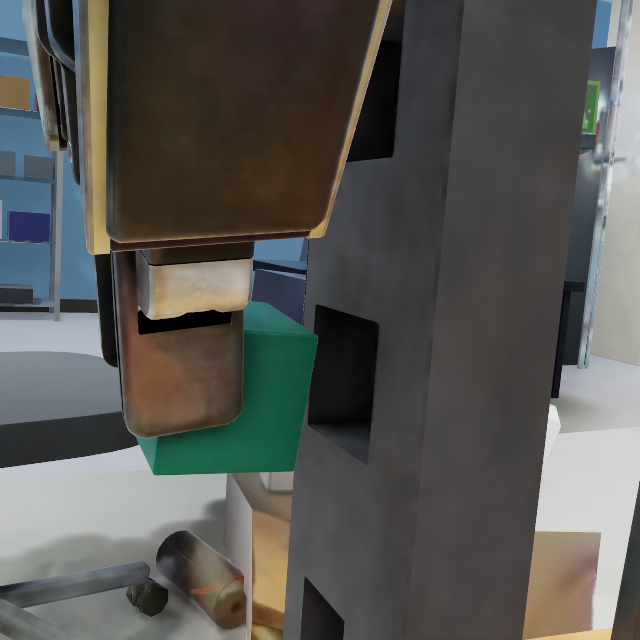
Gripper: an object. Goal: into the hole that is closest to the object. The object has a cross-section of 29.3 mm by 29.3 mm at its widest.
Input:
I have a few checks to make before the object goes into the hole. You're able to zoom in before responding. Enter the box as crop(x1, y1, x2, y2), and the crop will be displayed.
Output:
crop(170, 210, 440, 480)
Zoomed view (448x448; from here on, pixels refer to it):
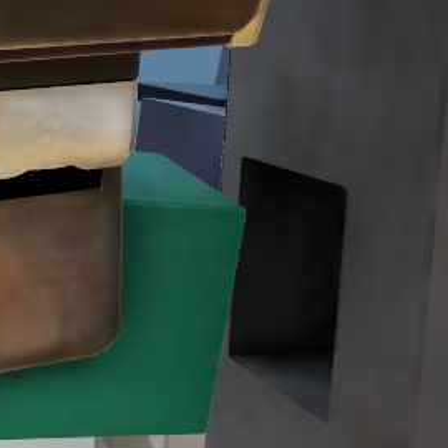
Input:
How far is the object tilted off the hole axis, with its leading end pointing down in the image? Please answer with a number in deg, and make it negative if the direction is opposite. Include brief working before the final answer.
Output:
Leading end at (183, 285)
10 mm back along its center line: (112, 282)
If it were straight, that would be at (112, 288)
The difference has a component of 5.2 px up in the image
At about 7.79 px/mm, that's 5.2 / 7.79 = 0.7 mm
Its tail end leans asin(0.7 / 10) = 4° that way, so its leading end points down in the image
Answer: +4
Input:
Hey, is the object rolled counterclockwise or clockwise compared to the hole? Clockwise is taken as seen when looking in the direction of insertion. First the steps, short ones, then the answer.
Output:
Across its leading end, its midline runs from (166, 388) to (202, 178)
Matched to the hole, that would run from (169, 392) to (197, 176)
So it's rolled about 6° clockwise
Answer: clockwise
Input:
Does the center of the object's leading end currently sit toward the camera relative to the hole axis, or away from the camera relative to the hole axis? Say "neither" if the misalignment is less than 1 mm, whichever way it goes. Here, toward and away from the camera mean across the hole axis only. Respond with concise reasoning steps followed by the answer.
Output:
Leading end at (183, 285), hole at (281, 280)
Gap along the axis ≈ 14.8 mm
Pushed straight in, it lands at (282, 281)
Its miss has a component of 0.5 px toward the camera
Scale that way ≈ 3.35 px/mm
Offset = 0.5 / 3.35 = 0.1 mm
Answer: neither
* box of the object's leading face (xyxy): [130, 153, 249, 436]
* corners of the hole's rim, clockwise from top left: (241, 155), (347, 187), (328, 425), (227, 356)
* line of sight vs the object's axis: 66 degrees
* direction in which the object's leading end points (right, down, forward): [0.89, 0.07, 0.45]
